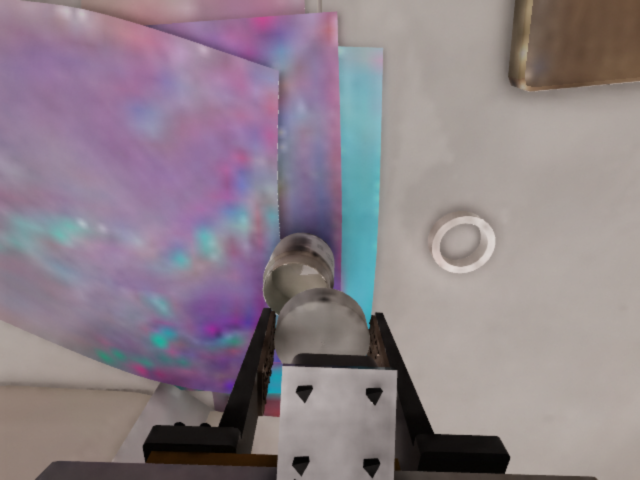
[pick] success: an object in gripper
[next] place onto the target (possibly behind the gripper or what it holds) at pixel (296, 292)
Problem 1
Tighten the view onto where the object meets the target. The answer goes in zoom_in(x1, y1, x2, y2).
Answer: zoom_in(220, 210, 430, 420)
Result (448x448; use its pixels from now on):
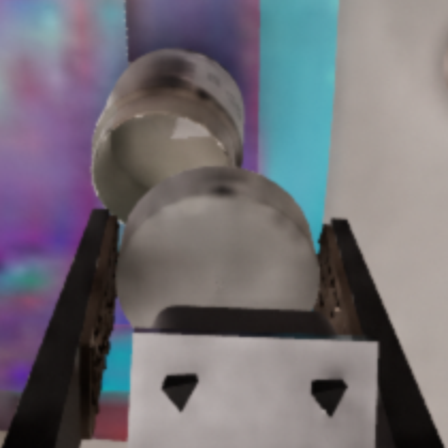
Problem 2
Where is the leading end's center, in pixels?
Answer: (217, 248)
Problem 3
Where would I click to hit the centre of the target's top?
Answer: (162, 176)
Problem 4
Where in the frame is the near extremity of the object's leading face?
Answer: (231, 164)
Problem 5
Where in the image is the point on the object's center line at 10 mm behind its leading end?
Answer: (217, 272)
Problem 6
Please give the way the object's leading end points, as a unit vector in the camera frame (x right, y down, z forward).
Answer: [-0.01, -0.34, 0.94]
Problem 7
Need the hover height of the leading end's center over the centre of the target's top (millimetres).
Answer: 41
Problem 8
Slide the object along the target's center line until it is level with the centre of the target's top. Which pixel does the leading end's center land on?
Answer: (223, 171)
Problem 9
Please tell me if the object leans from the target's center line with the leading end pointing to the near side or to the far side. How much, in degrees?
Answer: 2° to the far side
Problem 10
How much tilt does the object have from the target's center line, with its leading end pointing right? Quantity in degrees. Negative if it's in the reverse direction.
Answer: -3
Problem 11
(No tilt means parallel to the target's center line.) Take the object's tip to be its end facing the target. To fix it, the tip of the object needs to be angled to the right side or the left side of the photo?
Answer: It needs to be angled to the right side.
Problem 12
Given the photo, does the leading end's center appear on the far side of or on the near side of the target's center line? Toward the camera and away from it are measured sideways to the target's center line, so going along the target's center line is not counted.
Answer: Near side
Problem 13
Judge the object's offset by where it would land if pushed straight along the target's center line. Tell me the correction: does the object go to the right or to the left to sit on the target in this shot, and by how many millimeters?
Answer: To the left, 19 millimeters
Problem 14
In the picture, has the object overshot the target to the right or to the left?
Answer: It has overshot to the right.
